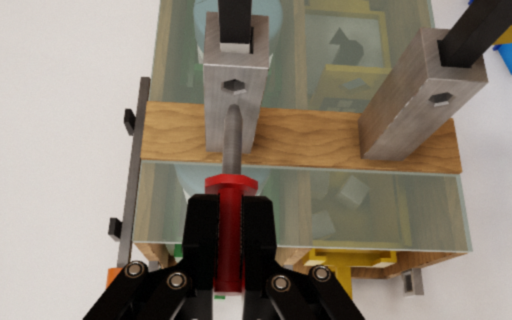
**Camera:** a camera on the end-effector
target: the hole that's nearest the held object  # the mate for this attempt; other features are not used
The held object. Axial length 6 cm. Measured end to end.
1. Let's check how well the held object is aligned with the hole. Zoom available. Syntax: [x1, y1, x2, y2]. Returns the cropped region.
[130, 70, 290, 230]
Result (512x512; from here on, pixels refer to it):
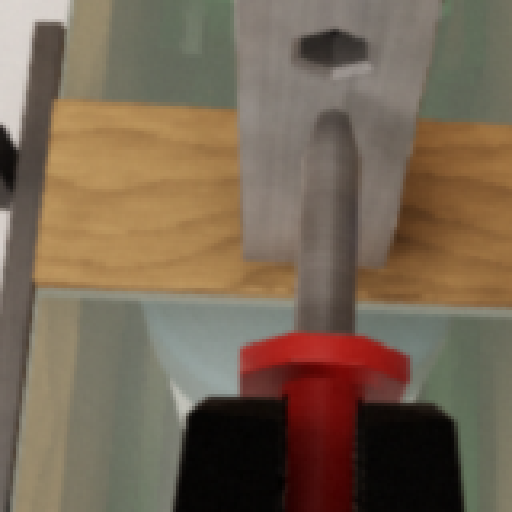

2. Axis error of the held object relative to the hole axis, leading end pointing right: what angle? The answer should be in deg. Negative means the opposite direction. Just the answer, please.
0.2

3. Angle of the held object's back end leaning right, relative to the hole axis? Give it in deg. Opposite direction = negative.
-0.2

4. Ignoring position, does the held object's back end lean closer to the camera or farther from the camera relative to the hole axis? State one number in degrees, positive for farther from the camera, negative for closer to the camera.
-0.7

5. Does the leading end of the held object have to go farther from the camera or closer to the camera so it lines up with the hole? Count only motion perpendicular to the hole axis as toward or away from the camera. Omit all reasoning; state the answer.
Closer

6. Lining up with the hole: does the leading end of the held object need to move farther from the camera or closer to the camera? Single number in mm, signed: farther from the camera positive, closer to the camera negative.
-5

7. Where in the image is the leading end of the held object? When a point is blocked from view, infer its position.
(333, 115)

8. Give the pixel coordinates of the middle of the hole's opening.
(333, 54)

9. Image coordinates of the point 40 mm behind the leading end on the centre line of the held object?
(318, 493)

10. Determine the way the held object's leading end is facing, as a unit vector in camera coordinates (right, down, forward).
[0.02, -0.92, 0.38]

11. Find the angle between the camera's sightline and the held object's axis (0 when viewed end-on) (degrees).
60.7°

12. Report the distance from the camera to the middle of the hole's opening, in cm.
14.6 cm

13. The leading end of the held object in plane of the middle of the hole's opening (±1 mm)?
No

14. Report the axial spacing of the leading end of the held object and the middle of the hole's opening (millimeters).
5 mm

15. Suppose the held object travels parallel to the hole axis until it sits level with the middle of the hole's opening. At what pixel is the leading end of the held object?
(334, 77)
